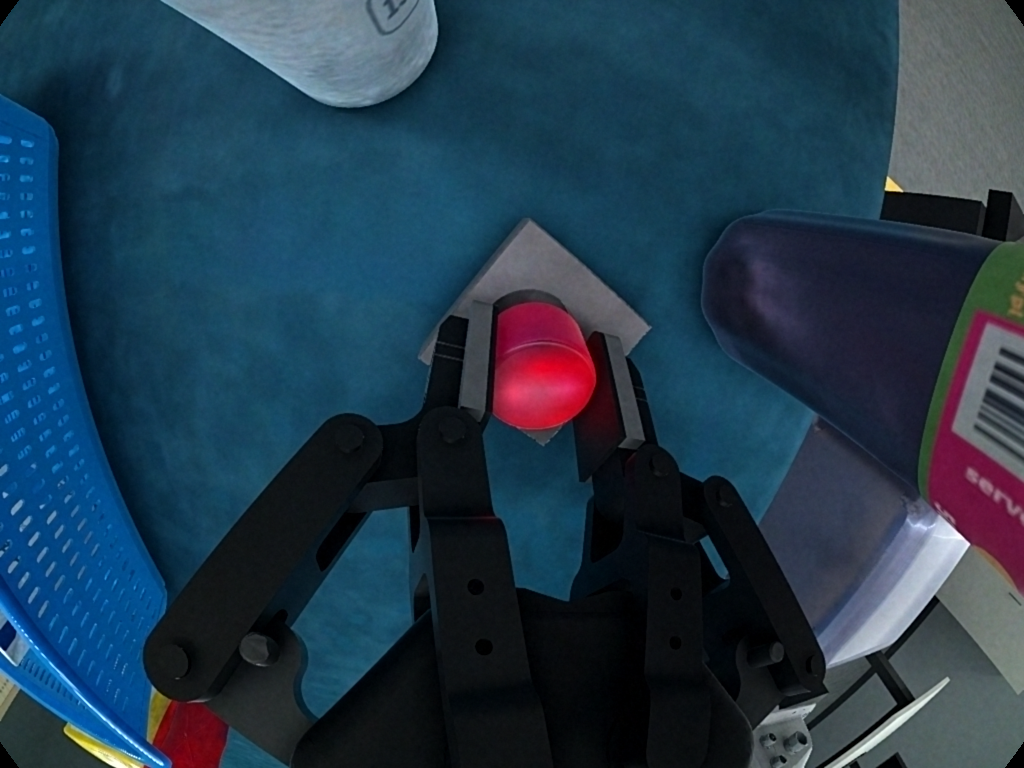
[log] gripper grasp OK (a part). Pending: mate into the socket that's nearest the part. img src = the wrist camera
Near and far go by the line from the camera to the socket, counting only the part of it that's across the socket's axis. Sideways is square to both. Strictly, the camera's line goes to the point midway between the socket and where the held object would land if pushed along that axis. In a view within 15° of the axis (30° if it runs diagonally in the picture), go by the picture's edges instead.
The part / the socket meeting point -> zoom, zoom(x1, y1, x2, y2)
zoom(430, 200, 640, 410)
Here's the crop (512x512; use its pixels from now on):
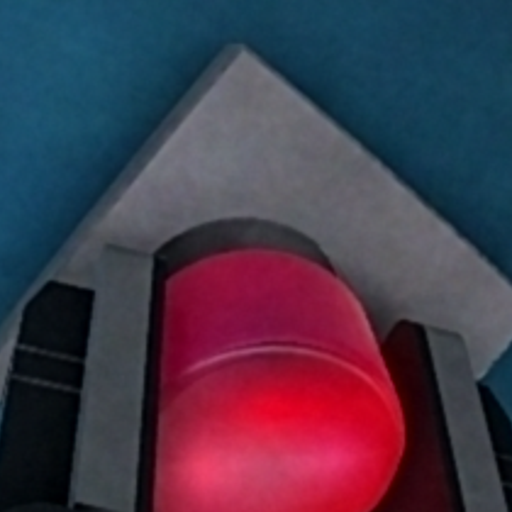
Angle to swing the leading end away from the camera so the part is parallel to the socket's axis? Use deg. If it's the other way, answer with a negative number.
14
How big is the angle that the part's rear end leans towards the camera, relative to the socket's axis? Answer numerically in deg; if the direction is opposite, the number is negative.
-14
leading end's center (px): (248, 362)
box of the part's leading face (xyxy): [123, 250, 371, 461]
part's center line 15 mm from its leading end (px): (263, 438)
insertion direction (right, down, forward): [-0.09, -0.37, 0.92]
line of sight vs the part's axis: 33°
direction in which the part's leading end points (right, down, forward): [-0.07, -0.61, 0.79]
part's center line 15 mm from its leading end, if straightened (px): (266, 404)
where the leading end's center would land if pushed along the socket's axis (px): (238, 340)
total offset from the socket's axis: 0 mm
